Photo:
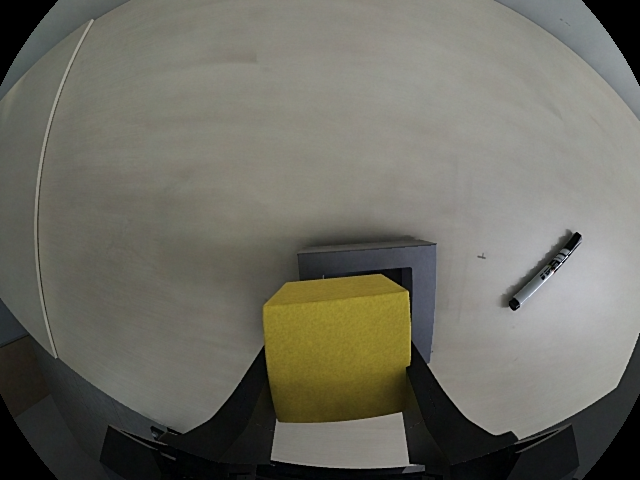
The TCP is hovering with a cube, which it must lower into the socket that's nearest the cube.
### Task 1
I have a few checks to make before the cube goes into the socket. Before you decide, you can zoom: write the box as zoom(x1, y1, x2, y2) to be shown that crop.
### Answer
zoom(240, 210, 480, 450)
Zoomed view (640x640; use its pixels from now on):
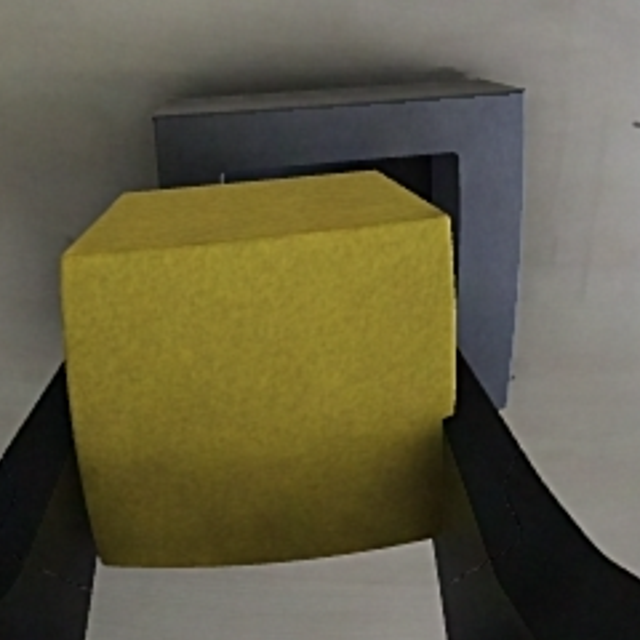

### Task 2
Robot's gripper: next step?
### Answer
Tilt the cube's back end 5 degrees farther from the camera, pivoting on its leading end. Move the cube 23.0 mm right and 8.3 mm farther from the camera. Then push it straight in.

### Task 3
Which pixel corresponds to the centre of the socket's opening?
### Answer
[344, 276]

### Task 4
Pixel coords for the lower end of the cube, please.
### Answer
[258, 305]

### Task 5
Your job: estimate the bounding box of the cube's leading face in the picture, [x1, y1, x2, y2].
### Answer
[116, 167, 389, 421]

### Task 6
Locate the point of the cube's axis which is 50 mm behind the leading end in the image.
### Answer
[265, 401]

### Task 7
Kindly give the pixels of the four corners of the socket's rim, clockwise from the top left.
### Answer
[215, 170], [460, 151], [453, 363], [230, 385]

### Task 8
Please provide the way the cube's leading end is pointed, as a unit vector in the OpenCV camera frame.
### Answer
[0.04, 0.01, 1.00]

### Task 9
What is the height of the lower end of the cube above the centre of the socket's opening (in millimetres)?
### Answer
23.6 mm

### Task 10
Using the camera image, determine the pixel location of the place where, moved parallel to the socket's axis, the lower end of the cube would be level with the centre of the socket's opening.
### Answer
[256, 269]
